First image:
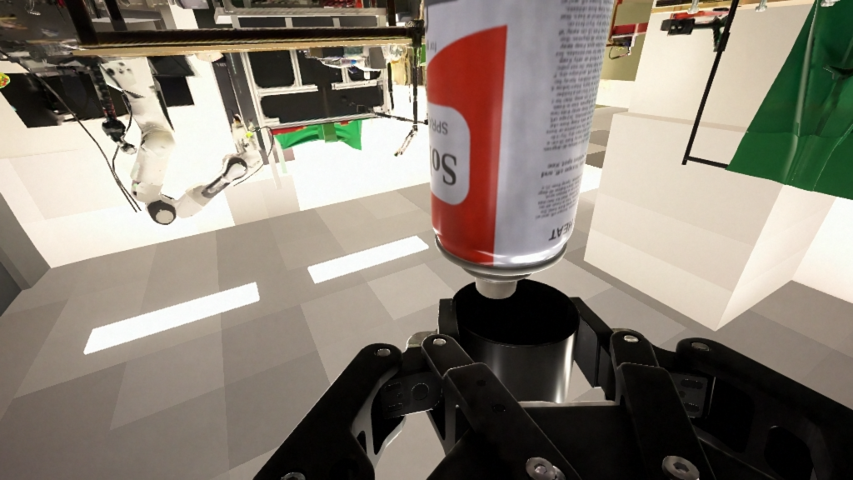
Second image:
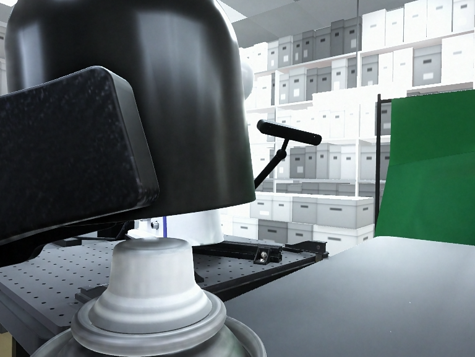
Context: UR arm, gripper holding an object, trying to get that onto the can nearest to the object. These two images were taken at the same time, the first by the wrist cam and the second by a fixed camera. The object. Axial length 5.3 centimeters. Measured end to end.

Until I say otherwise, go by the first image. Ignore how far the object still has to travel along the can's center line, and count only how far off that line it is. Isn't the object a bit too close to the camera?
Yes
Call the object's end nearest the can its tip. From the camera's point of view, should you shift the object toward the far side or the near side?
The far side
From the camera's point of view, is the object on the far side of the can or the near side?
The near side
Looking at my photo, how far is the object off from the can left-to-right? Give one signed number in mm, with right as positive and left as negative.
+7.8 mm
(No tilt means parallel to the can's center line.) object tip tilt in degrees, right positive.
-1.7
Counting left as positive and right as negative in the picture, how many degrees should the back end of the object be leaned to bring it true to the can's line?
1.7°
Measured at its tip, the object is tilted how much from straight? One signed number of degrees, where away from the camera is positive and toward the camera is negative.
+6.5°
